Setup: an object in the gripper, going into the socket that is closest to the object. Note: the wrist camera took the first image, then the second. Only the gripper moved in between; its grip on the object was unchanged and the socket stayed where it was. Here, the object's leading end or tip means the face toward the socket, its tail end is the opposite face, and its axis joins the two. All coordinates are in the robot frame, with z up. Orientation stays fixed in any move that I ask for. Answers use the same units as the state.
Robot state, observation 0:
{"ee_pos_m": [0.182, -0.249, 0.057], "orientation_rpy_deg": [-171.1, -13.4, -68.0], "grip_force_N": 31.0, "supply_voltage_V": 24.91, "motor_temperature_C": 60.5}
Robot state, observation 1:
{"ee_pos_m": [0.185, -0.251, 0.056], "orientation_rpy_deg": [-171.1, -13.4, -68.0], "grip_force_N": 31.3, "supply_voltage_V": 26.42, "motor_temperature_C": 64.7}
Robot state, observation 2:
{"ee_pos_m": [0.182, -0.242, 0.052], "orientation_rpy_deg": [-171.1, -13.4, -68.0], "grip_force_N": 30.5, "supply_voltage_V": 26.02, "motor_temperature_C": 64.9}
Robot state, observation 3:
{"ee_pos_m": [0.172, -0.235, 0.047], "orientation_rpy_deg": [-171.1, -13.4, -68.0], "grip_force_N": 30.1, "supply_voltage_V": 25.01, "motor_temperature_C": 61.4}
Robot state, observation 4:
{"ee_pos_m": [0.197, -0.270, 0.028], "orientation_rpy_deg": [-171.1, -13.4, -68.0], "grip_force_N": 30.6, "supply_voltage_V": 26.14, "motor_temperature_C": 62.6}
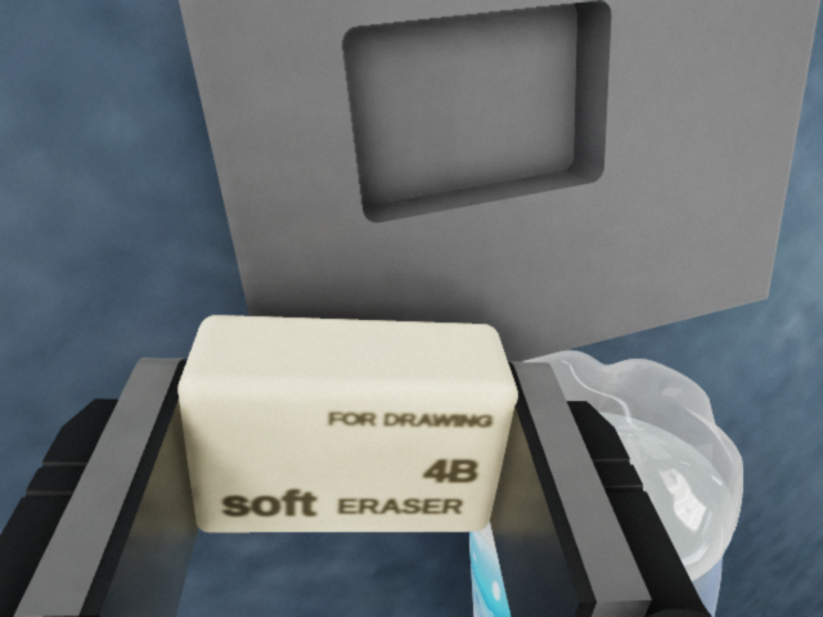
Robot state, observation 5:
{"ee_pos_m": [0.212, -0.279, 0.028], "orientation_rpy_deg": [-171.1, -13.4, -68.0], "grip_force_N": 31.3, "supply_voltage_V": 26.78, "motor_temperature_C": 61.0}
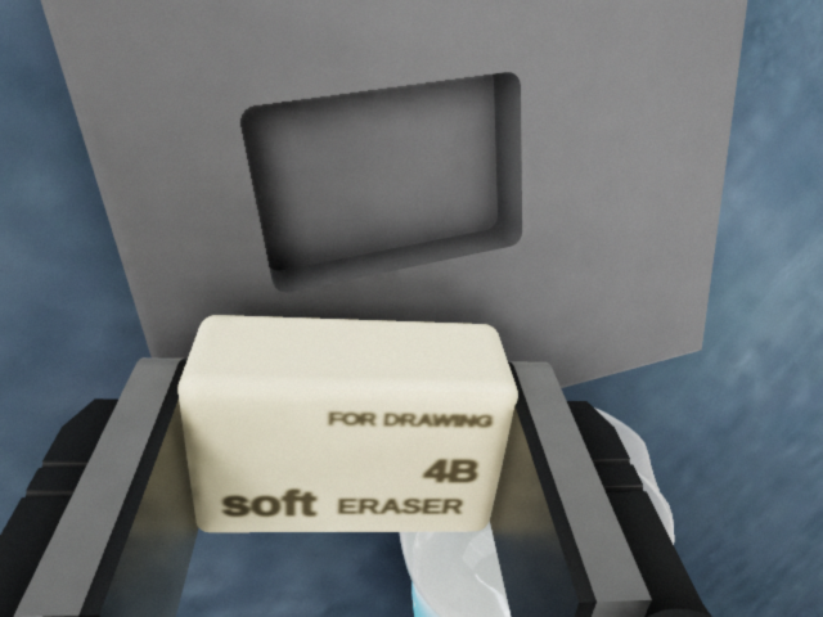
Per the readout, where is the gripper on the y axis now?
-0.279 m
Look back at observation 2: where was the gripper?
[0.182, -0.242, 0.052]
